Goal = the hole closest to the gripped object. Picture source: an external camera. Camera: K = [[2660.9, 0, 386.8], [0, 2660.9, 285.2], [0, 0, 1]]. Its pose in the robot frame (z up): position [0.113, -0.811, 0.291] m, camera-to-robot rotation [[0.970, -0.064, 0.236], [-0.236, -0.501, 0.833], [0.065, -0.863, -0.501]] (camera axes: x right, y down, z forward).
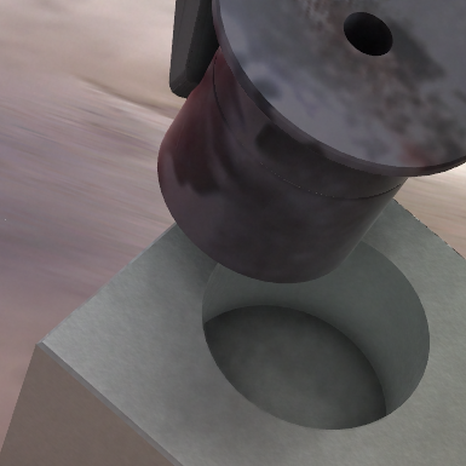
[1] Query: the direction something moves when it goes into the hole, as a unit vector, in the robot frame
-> [-0.10, 0.49, -0.86]
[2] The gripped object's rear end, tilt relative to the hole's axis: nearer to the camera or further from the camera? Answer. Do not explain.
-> Further
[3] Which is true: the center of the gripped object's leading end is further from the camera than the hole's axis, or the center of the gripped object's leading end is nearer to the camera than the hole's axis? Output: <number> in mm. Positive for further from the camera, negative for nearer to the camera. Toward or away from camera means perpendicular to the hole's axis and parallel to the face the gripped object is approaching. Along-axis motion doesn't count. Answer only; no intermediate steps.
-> 11.8
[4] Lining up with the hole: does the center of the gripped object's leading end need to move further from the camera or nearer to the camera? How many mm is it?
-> Nearer, 11.8 mm
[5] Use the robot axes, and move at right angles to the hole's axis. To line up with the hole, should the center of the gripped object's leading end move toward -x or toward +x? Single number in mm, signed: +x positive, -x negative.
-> 9.1
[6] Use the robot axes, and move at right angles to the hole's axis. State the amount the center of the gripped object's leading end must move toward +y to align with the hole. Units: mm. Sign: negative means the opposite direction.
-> -16.0
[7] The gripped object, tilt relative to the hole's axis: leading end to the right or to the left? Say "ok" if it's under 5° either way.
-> Left
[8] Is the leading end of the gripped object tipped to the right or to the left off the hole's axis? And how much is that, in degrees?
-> Left, 7°
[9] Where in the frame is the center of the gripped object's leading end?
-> (257, 194)
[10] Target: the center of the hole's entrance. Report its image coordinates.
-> (317, 325)
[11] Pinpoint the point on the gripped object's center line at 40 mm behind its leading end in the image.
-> (358, 48)
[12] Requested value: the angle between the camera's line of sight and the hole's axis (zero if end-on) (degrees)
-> 34°
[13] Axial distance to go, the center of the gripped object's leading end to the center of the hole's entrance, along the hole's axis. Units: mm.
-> 9.3 mm
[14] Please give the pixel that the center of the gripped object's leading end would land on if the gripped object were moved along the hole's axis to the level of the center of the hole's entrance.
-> (244, 225)
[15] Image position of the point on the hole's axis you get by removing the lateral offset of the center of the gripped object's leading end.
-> (331, 296)
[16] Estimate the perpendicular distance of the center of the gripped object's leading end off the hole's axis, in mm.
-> 21.1 mm
